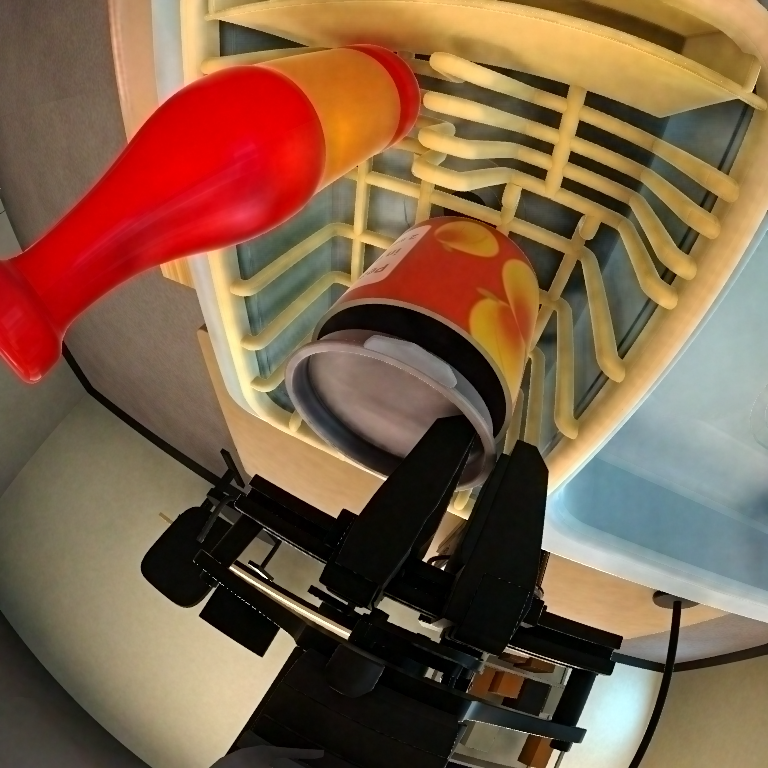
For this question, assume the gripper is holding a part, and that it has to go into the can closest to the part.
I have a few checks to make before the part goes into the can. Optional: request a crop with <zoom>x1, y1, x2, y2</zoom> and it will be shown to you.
<zoom>230, 180, 590, 540</zoom>
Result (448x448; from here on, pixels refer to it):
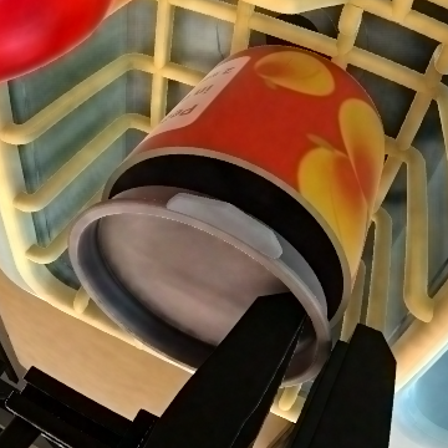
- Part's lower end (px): (205, 282)
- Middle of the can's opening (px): (217, 261)
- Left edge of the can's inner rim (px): (107, 198)
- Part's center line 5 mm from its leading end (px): (196, 299)
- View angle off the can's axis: 53°
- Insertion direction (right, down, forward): [0.43, -0.68, 0.60]
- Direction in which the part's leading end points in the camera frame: [0.43, -0.72, 0.55]
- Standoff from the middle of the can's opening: 4 mm
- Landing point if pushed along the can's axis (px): (212, 270)
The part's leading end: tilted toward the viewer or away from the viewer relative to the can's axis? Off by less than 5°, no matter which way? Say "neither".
neither
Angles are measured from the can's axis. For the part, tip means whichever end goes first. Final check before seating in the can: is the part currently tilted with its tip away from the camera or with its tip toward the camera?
It is tilted with its tip 4° toward the camera.
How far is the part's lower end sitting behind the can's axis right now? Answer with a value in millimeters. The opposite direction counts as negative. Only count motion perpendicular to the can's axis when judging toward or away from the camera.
+4
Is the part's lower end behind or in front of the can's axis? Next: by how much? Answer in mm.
Behind, 4 mm
